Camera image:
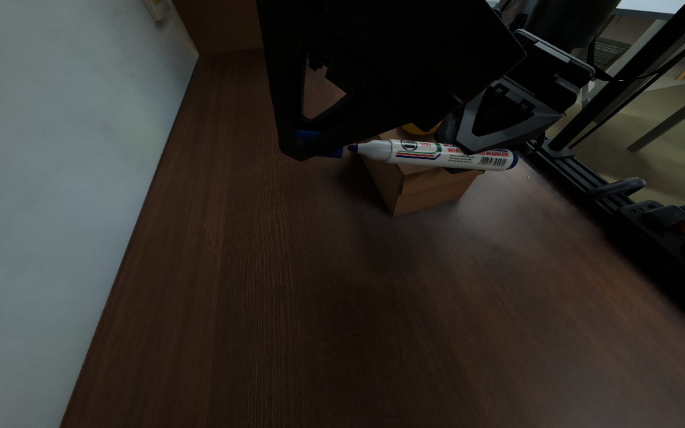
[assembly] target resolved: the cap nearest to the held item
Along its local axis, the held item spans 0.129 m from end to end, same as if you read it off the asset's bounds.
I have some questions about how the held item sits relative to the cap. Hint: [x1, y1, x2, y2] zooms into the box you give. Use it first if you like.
[310, 100, 410, 200]
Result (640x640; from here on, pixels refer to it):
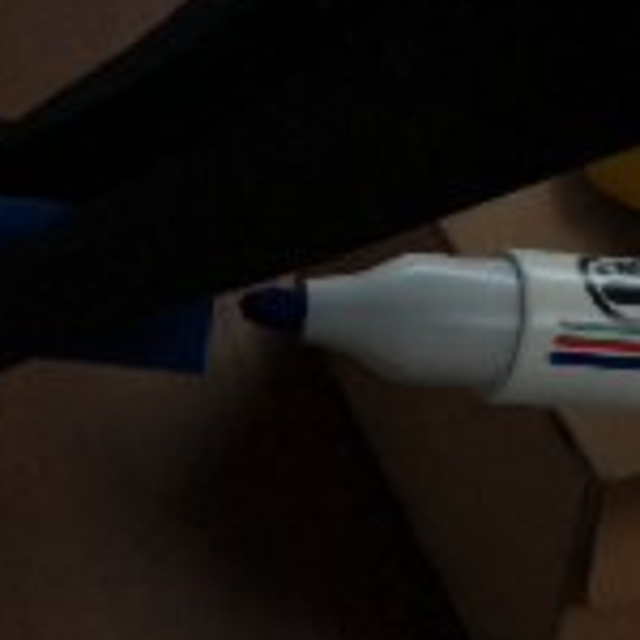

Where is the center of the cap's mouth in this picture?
(211, 296)

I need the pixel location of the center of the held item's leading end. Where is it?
(238, 305)

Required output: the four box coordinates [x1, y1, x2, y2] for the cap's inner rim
[205, 225, 217, 365]

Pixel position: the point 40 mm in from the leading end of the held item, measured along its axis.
(602, 334)

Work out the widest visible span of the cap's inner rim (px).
141 px

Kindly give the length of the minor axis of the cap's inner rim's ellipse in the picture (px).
5 px

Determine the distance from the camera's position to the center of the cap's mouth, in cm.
14.0 cm

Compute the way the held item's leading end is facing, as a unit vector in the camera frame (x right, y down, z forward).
[-0.98, -0.02, -0.19]

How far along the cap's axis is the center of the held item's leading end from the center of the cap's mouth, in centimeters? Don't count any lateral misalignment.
0.3 cm

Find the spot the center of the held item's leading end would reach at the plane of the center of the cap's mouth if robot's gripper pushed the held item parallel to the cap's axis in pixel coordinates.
(210, 302)

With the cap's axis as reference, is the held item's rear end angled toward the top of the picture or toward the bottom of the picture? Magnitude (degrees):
up, 1°

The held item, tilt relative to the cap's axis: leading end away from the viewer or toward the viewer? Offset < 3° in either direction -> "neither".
toward

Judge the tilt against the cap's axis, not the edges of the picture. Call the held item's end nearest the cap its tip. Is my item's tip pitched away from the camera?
No.

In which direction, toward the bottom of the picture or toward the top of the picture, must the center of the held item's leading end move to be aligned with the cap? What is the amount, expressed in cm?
up, 0.1 cm
